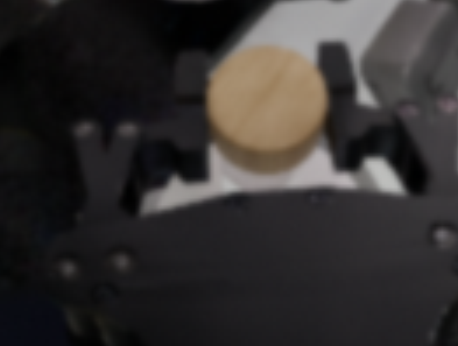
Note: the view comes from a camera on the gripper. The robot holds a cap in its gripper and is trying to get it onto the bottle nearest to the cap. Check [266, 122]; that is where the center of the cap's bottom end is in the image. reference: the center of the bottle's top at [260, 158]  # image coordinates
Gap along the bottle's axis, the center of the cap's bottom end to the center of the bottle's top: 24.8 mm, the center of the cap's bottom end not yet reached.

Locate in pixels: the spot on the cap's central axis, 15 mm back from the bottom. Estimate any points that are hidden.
[266, 98]
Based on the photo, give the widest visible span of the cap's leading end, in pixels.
113 px
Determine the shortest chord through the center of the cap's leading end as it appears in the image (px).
101 px
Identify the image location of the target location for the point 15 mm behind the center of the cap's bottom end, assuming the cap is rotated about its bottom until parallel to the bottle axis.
[266, 90]
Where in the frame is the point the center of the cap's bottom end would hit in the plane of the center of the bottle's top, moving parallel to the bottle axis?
[266, 167]
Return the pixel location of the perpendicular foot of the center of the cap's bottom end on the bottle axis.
[260, 113]
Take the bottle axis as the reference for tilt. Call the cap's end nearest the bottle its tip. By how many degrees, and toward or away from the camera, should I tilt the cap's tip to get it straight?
8.7 degrees, toward the camera.
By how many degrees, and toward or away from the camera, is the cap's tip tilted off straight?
8.7 degrees, away from the camera.
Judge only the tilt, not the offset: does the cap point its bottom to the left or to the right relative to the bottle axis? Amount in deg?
Left, 0.3°
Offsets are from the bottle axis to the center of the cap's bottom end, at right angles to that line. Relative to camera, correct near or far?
Far
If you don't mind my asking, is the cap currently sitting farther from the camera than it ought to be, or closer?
closer
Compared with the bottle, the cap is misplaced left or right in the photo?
Right
